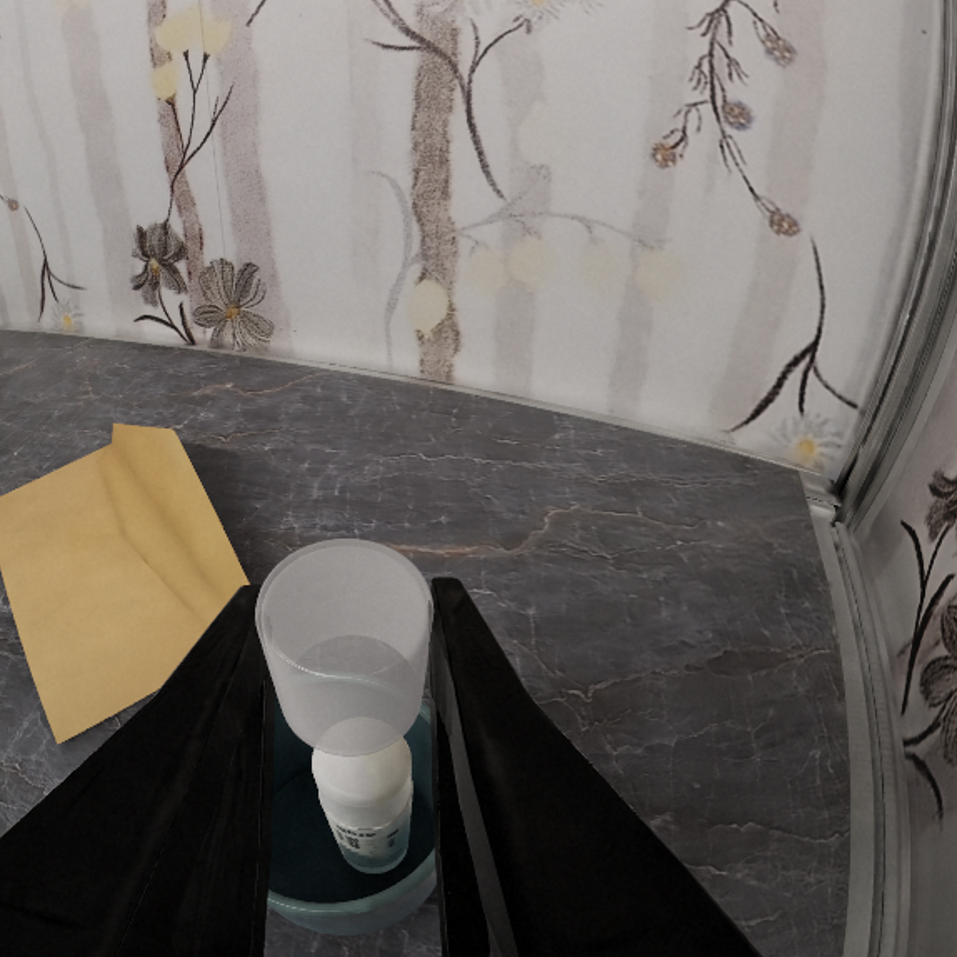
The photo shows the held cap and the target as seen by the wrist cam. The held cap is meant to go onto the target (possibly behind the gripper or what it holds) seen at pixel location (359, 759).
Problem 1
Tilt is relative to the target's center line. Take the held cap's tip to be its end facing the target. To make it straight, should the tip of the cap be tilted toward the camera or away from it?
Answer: The tip should be tilted 2.6° toward the camera.
